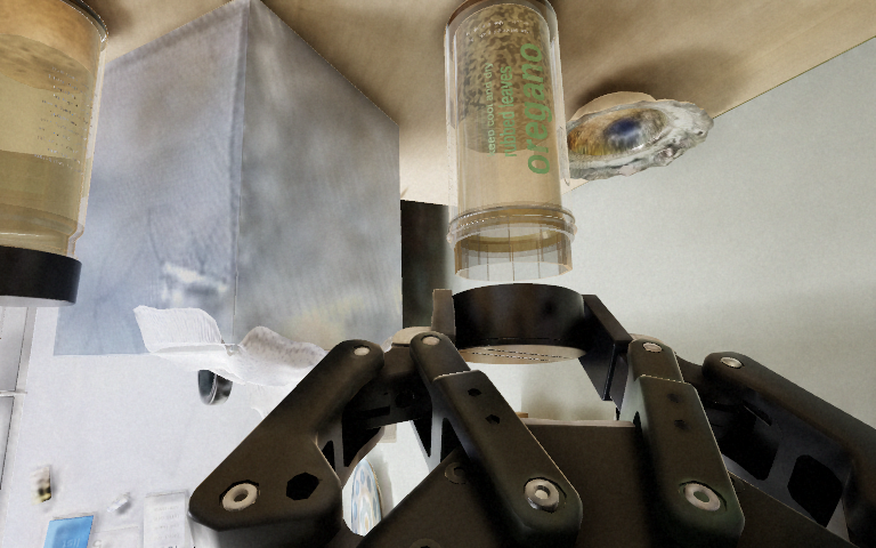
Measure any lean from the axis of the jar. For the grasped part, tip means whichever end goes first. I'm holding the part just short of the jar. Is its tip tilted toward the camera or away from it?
Away from the camera.
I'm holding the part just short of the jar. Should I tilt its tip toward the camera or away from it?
Toward the camera.
